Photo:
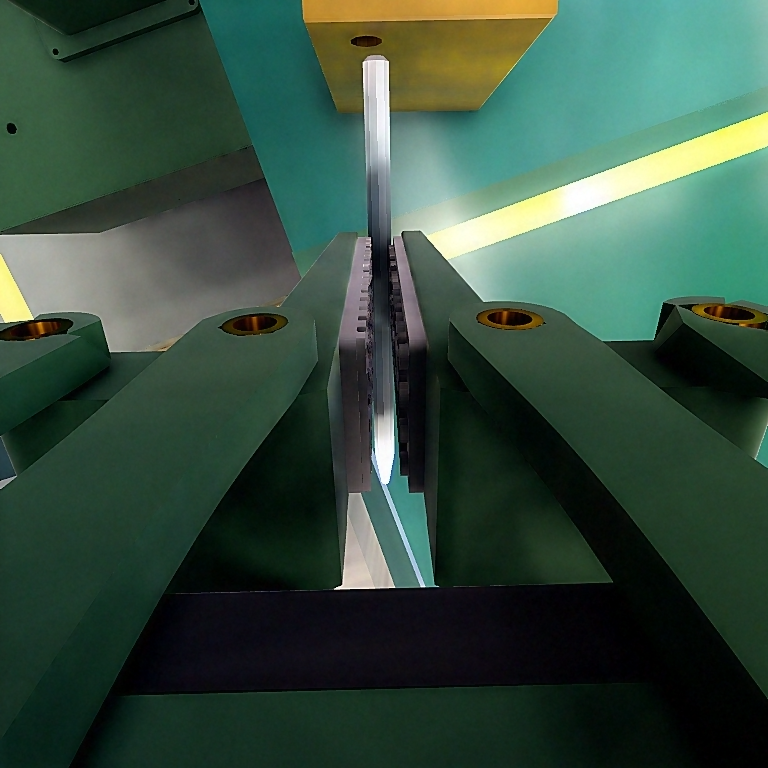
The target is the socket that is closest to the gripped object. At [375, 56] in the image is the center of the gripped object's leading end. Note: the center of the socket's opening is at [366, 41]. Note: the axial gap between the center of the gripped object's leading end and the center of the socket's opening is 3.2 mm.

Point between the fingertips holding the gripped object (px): [380, 284]
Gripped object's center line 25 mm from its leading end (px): [378, 188]
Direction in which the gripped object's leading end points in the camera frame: [-0.02, -0.92, -0.39]
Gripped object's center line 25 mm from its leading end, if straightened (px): [378, 188]
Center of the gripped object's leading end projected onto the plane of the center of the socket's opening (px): [375, 38]

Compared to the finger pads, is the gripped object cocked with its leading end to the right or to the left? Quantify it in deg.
0 deg

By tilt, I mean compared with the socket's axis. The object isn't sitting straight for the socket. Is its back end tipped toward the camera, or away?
Away

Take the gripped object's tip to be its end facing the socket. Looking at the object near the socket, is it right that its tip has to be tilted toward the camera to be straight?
No

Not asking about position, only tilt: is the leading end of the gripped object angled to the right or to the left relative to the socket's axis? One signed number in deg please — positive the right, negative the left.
0
